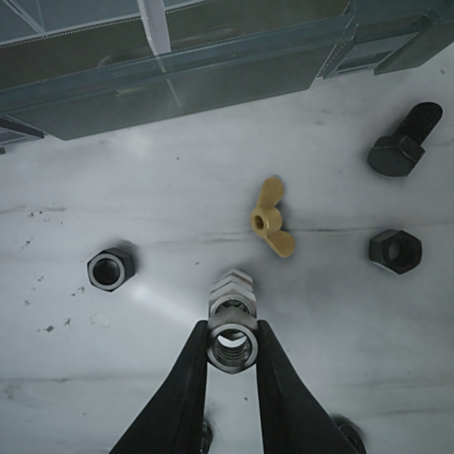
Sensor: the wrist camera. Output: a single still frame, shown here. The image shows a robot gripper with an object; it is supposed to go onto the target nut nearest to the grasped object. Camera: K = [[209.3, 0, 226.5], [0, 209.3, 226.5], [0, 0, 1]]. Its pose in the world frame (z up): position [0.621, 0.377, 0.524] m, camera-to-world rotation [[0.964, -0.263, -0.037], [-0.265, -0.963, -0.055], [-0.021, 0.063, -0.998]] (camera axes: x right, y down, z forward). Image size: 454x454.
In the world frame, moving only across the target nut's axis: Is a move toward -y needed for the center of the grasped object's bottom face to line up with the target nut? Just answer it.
no
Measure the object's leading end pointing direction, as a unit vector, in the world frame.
[0.01, 0.03, -1.00]
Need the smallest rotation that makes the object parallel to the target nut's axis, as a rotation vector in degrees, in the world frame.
[-2, 1, 0]
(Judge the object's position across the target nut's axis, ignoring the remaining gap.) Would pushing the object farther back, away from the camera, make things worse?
Yes
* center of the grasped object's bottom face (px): (232, 331)
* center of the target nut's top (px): (232, 316)
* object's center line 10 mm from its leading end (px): (232, 344)
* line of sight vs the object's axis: 32°
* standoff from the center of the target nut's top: 1.1 mm
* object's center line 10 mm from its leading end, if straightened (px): (232, 344)
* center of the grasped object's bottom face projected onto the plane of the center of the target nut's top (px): (232, 330)
